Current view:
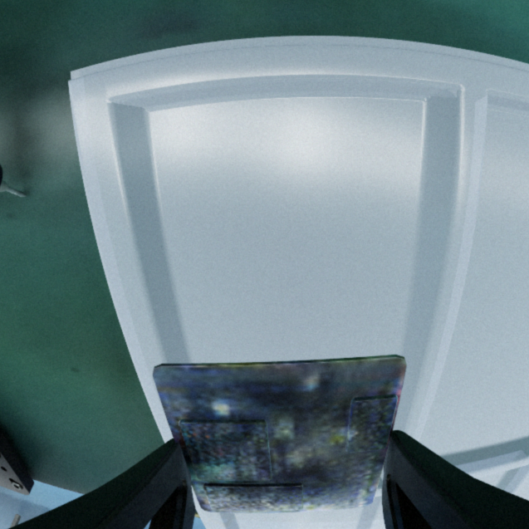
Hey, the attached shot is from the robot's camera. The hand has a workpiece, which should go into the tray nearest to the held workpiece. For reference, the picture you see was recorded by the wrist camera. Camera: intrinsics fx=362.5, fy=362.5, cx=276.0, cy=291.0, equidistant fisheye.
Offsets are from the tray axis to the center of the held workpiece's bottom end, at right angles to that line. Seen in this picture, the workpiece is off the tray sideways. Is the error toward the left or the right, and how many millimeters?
Toward the left, 5.4 mm
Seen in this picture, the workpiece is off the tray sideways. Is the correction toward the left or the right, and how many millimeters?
Toward the right, 5.4 mm
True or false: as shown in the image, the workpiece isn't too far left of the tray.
False
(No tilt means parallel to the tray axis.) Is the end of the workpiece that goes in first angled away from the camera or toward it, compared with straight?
away
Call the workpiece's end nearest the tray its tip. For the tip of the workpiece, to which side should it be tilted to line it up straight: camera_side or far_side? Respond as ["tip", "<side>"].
["tip", "camera_side"]
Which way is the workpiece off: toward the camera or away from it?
Away from the camera, 4.0 mm.
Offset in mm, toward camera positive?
-4.0 mm
